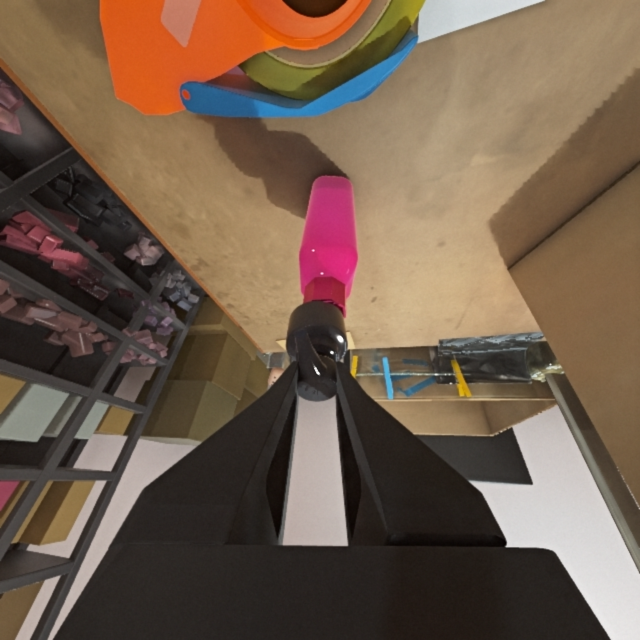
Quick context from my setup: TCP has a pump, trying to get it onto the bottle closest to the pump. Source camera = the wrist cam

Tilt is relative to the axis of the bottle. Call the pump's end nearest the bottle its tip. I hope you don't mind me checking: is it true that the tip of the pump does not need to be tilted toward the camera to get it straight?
No
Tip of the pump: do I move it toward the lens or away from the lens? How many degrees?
Toward the lens, 19°
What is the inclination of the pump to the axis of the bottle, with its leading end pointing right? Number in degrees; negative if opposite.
-4
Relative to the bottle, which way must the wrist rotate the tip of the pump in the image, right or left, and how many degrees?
Right, 4 degrees
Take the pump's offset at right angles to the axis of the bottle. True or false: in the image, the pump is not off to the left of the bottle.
False
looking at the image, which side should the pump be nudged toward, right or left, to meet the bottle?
right
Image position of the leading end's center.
[316, 324]
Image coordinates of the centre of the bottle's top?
[324, 313]
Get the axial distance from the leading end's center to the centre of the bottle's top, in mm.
9.1 mm
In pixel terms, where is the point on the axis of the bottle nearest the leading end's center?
[323, 324]
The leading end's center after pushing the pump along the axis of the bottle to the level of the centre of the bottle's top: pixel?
[317, 312]
